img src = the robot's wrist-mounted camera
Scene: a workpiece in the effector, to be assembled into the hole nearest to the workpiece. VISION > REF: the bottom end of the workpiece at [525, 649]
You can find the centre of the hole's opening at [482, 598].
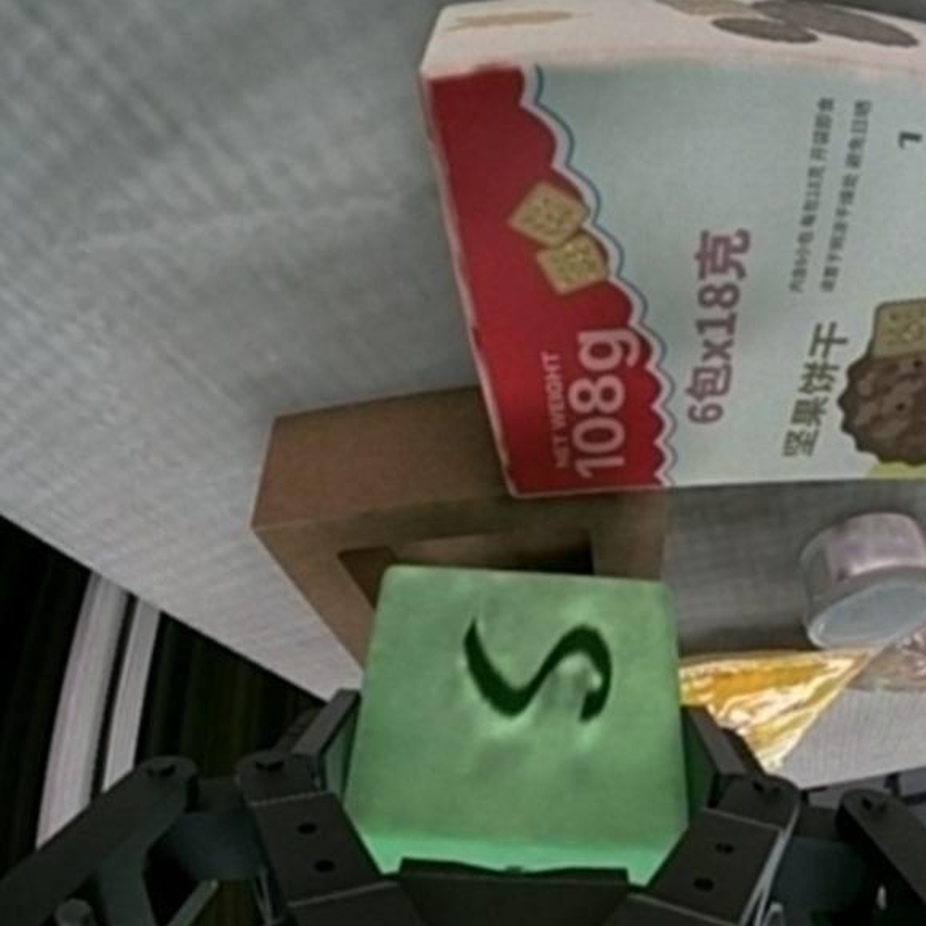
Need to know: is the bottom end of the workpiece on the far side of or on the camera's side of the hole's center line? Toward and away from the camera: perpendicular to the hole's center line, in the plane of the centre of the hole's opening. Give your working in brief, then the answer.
Leading end at [525, 649], hole at [482, 598]
Gap along the axis ≈ 24.8 mm
Pushed straight in, it lands at [522, 574]
Its miss has a component of 23.6 px towards the camera
Scale that way ≈ 1.63 px/mm
Offset = 23.6 / 1.63 = 14.5 mm
Answer: camera's side

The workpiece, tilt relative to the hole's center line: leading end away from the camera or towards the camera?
away

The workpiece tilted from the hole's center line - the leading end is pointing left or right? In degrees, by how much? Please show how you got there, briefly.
Leading end at [525, 649]
50 mm back along its center line: [517, 816]
If it were straight, that would be at [531, 825]
The difference has a component of 14.6 px left
At about 3.97 px/mm, that's 14.6 / 3.97 = 3.7 mm
Its back end leans asin(3.7 / 50) = 4° that way, so its leading end points right
Answer: 4° right

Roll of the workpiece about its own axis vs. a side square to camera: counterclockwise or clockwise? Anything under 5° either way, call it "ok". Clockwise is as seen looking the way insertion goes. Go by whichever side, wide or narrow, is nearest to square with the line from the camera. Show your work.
Across its leading end, its midline runs from [399, 642] to [650, 657]
Square to the camera, that would run from [399, 643] to [650, 655]
So it's rolled about 1° clockwise
Answer: ok

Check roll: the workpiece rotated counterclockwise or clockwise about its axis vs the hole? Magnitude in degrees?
9° clockwise

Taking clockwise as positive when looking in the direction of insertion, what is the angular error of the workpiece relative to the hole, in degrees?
9°

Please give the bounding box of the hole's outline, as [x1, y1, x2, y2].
[334, 524, 599, 652]

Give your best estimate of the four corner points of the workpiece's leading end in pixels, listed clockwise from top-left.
[386, 561], [676, 579], [629, 715], [409, 702]

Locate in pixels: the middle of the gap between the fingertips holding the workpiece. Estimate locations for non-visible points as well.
[520, 736]

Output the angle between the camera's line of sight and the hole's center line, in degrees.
61

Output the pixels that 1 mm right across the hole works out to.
3.2
